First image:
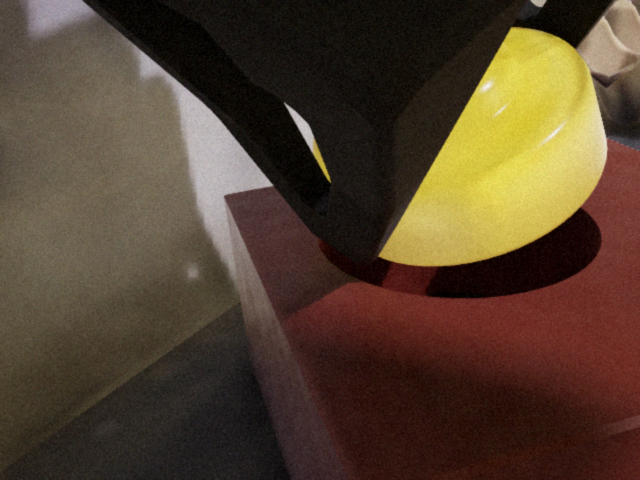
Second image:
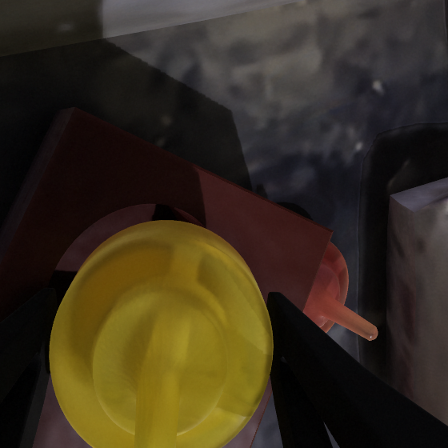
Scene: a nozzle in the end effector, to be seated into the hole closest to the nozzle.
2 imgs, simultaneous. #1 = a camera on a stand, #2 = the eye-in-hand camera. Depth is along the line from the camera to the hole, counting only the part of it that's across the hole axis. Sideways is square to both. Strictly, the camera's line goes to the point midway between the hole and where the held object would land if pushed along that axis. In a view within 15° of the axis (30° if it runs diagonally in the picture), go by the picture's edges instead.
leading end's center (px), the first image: [462, 169]
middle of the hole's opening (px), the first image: [453, 226]
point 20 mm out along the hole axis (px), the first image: [452, 133]
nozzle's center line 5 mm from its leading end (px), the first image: [455, 149]
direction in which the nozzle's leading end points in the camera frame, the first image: [0.39, 0.72, 0.58]
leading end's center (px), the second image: [162, 321]
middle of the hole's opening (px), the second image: [141, 301]
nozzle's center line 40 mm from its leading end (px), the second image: [156, 435]
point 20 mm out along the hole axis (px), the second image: [165, 336]
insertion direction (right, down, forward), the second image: [-0.37, -0.05, 0.93]
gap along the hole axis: 1.20 cm
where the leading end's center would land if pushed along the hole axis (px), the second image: [148, 302]
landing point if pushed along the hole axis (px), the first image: [462, 223]

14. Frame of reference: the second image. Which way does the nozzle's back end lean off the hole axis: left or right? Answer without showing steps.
left

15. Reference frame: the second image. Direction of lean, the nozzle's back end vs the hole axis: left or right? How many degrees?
left, 17 degrees

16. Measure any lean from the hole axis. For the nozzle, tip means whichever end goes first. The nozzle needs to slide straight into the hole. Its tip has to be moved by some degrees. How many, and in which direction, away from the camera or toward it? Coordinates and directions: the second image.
14 degrees, toward the camera.

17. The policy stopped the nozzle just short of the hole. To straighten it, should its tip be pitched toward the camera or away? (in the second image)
Its tip should be pitched toward the camera.

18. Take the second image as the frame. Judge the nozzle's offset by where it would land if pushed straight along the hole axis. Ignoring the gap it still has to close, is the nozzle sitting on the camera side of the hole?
No

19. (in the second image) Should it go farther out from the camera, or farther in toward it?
Farther in toward the camera, 1.8 mm.

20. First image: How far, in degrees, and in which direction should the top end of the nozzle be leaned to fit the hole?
15° to the right

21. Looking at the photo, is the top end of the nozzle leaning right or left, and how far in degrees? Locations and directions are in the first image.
Left, 15°
